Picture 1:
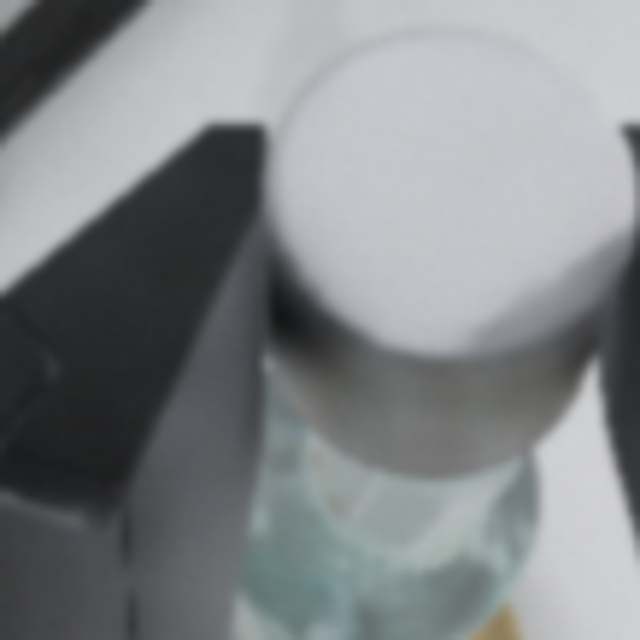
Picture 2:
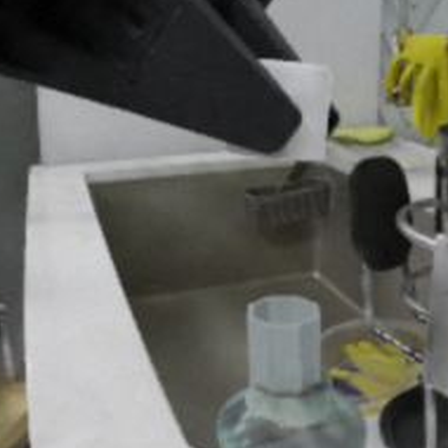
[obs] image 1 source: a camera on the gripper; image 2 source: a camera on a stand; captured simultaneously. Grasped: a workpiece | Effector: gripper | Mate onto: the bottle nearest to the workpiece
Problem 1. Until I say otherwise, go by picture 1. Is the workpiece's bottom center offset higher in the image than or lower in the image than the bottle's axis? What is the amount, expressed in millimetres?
6 mm lower
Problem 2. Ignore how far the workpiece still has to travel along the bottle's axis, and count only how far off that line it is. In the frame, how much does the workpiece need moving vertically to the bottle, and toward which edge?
6 mm, toward the top edge
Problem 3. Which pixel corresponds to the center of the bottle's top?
(444, 410)
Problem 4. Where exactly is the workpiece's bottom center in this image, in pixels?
(430, 325)
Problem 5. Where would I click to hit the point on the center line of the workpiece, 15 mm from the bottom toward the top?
(446, 227)
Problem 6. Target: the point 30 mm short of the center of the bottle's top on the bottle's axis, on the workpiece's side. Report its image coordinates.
(533, 279)
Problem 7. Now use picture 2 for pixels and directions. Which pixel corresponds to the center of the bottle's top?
(283, 310)
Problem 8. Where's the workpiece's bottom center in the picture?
(275, 155)
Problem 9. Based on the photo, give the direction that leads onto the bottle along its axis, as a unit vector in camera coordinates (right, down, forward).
[-0.04, 0.96, 0.28]
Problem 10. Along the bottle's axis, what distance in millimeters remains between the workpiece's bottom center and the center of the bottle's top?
34 mm
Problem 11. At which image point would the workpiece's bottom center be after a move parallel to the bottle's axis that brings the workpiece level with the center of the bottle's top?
(275, 292)
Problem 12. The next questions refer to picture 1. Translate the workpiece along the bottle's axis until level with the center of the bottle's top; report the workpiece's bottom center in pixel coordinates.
(347, 467)
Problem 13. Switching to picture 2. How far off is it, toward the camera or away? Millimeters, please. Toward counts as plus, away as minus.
-11 mm
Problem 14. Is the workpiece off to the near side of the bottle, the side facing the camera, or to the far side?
far
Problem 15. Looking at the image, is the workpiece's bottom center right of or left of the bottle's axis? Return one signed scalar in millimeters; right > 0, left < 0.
-2
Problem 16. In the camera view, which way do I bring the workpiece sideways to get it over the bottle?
To the right
